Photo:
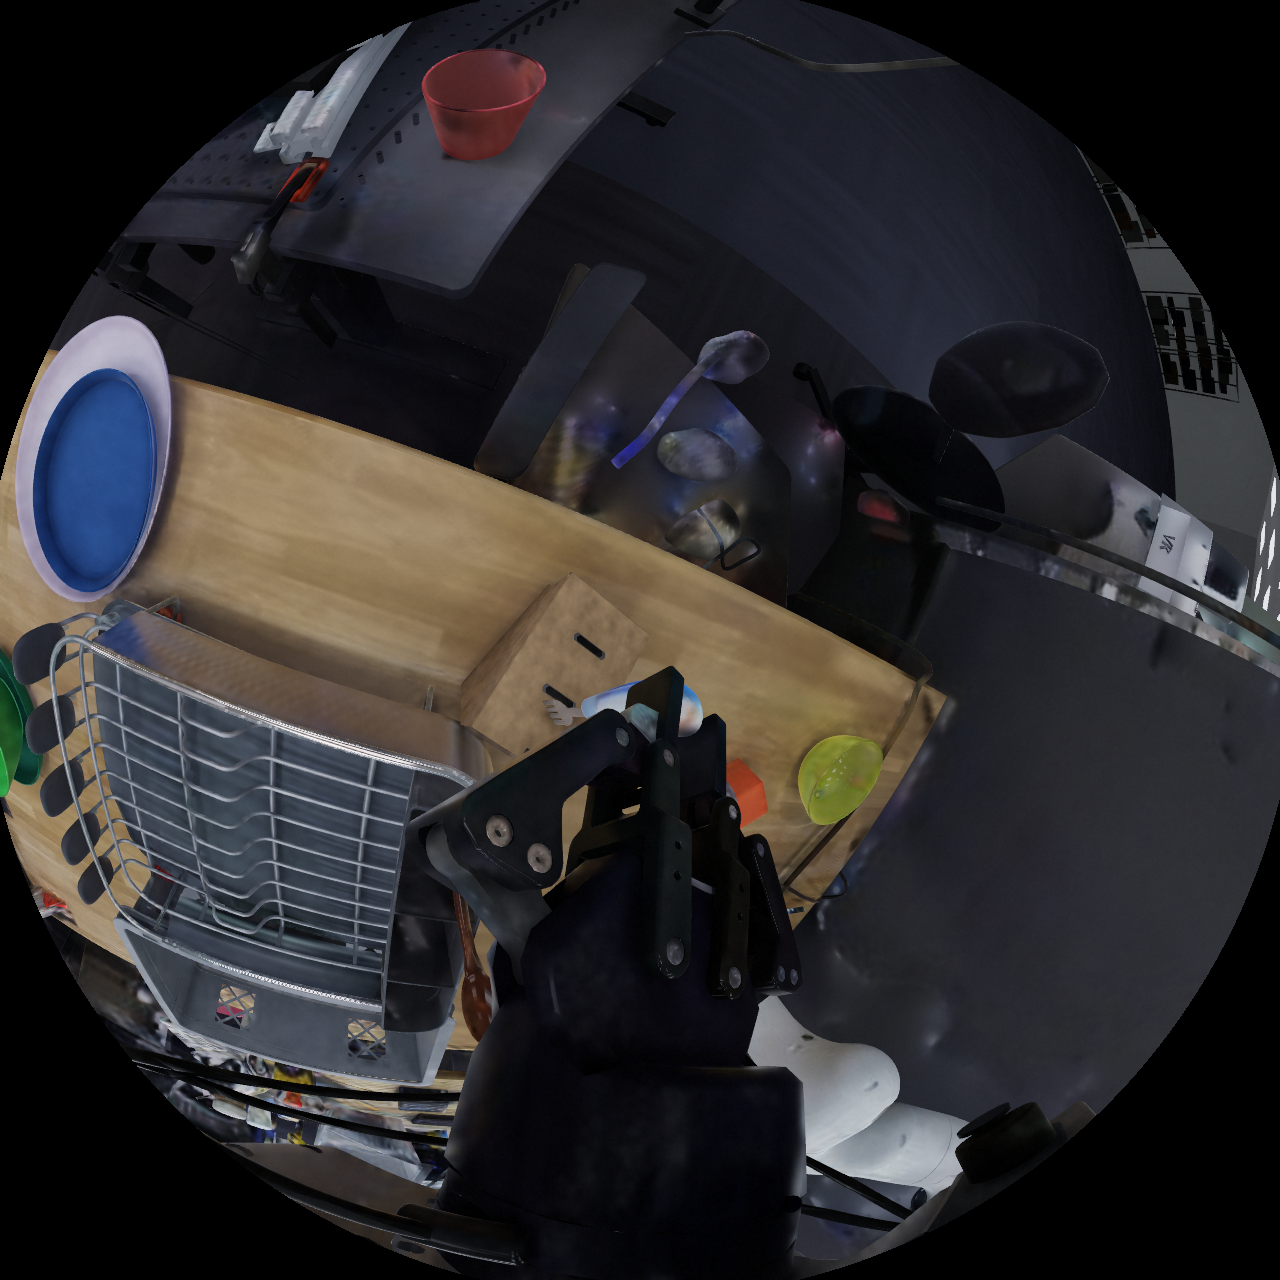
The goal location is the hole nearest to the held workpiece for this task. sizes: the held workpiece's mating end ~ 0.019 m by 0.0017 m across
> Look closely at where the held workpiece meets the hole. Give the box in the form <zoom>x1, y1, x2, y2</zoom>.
<zoom>480, 650, 590, 760</zoom>
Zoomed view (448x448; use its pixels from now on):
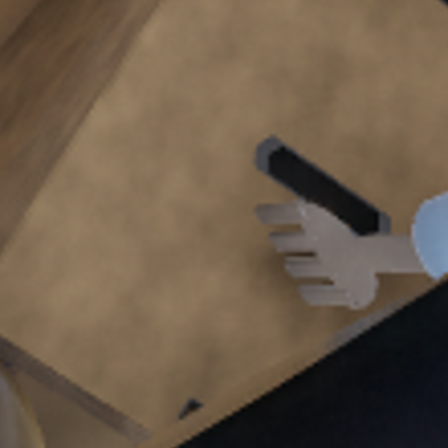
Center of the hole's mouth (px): (324, 193)
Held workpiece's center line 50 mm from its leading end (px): (419, 251)
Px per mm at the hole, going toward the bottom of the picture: 6.3
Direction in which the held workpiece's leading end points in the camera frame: [-0.54, 0.15, 0.83]
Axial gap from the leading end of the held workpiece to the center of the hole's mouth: 1.2 mm
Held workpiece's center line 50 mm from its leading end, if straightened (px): (414, 253)
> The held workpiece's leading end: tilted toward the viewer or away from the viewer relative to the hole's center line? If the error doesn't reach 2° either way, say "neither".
neither
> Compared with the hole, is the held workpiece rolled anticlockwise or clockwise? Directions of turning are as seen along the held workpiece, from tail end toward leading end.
Clockwise
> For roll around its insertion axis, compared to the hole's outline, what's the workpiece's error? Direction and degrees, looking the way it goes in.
Clockwise 26.7°
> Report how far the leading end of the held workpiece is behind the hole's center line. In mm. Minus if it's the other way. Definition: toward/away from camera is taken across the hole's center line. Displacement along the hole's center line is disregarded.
-8.0
